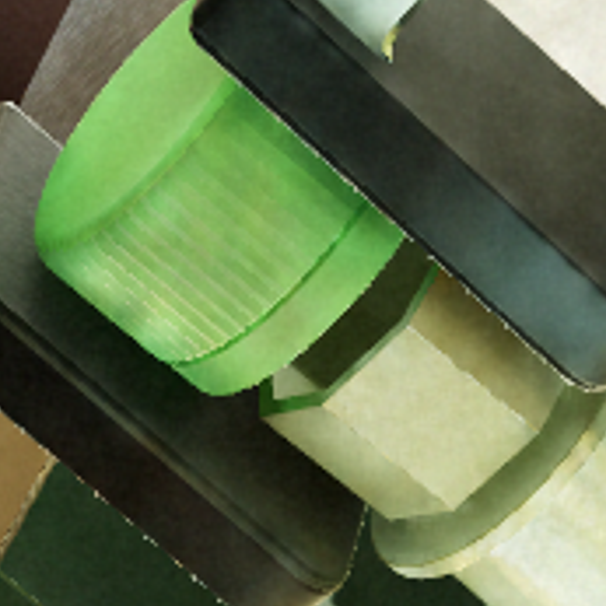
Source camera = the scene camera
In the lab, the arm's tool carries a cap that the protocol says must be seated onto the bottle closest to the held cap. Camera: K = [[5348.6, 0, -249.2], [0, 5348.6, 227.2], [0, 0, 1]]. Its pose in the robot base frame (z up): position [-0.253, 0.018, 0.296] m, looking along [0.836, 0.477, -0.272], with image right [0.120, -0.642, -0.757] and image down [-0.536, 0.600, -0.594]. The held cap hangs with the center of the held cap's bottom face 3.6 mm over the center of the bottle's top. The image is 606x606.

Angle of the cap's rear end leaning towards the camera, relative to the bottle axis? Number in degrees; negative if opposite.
-3

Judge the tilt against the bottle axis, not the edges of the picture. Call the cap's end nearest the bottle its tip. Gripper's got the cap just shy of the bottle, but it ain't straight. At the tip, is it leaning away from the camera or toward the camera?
Toward

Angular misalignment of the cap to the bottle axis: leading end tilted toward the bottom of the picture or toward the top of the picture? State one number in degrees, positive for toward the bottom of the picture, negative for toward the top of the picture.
0

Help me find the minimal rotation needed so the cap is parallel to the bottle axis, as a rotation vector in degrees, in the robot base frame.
[1, -2, 0]

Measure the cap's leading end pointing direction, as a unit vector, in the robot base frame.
[-0.04, -0.02, -1.00]

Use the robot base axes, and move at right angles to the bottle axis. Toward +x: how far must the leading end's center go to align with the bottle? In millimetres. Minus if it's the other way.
-2

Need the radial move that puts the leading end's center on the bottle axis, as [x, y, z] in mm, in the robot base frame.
[-2.0, 0.4, 0.0]

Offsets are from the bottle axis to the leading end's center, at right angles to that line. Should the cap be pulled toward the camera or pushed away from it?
pulled

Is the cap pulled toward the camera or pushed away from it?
pushed

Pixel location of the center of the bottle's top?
(357, 294)

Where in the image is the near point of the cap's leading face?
(372, 281)

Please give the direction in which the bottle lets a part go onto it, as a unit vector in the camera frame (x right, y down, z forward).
[0.76, 0.59, 0.27]

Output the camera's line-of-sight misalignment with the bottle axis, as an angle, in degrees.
69°

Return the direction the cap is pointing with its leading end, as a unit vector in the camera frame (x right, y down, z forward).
[0.76, 0.60, 0.23]

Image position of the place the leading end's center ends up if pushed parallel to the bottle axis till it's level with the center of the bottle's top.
(363, 274)
